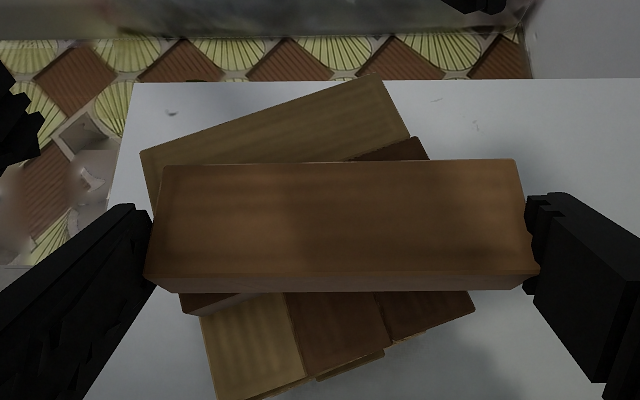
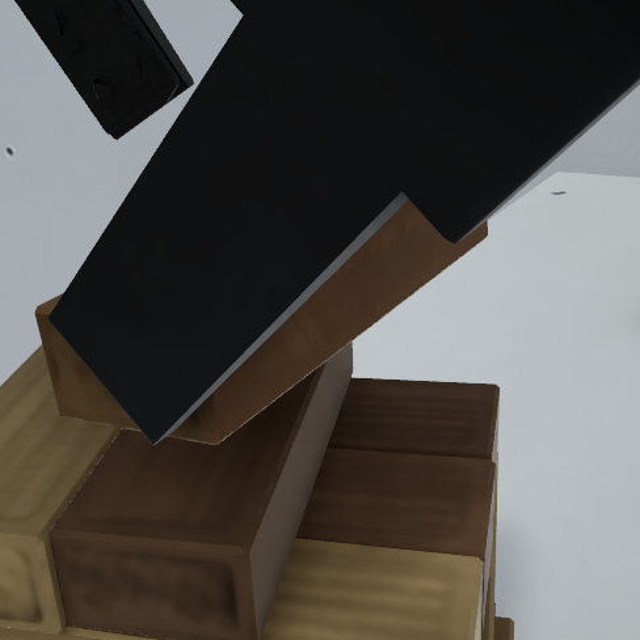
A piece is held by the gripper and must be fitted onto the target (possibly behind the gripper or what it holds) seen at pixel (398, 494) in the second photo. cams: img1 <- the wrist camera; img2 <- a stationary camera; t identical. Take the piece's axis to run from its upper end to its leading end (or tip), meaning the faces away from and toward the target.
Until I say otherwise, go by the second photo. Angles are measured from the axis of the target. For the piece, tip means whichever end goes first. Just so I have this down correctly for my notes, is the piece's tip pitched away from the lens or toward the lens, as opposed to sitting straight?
Toward
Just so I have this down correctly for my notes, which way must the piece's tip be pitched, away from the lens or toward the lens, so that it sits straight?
Away
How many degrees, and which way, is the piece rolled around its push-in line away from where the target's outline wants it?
19° clockwise.
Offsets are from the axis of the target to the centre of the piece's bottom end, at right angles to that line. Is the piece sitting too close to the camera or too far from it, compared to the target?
Too far
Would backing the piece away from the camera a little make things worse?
Yes
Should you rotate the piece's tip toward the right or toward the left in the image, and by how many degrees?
Toward the left, 4°
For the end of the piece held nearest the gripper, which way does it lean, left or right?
left
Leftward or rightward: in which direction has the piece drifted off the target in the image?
Leftward
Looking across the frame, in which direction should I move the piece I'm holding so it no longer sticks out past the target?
To the right.
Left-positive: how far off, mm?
11.4 mm
